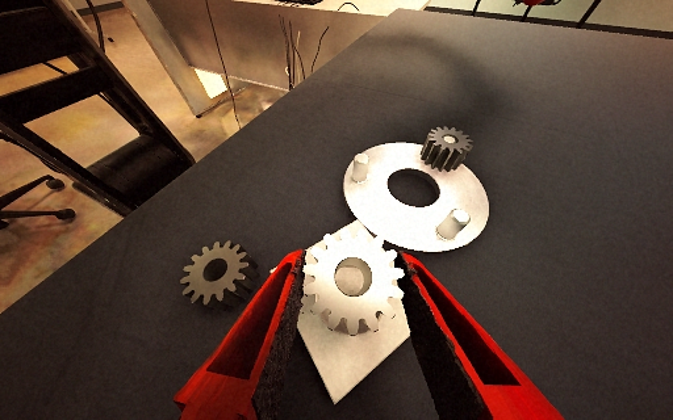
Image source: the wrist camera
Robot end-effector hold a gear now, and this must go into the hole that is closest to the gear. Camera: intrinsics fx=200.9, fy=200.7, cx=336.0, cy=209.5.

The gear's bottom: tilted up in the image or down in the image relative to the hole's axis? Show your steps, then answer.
Bottom at (349, 279)
20 mm back along its center line: (352, 277)
If it were straight, that would be at (351, 266)
The difference has a component of 10.0 px down in the image
At about 2.27 px/mm, that's 10.0 / 2.27 = 4.4 mm
Its back end leans asin(4.4 / 20) = 13° that way, so its bottom points up in the image
Answer: Up
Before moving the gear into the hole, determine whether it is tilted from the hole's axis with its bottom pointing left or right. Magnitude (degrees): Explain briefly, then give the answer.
Bottom at (349, 279)
20 mm back along its center line: (352, 277)
If it were straight, that would be at (351, 266)
The difference has a component of 0.3 px right
At about 2.28 px/mm, that's 0.3 / 2.28 = 0.1 mm
Its back end leans asin(0.1 / 20) = 0° that way
Answer: 0 degrees
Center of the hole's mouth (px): (350, 293)
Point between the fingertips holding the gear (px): (350, 268)
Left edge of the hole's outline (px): (315, 293)
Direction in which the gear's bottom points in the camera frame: [-0.01, 0.38, 0.93]
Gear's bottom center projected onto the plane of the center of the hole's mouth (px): (346, 292)
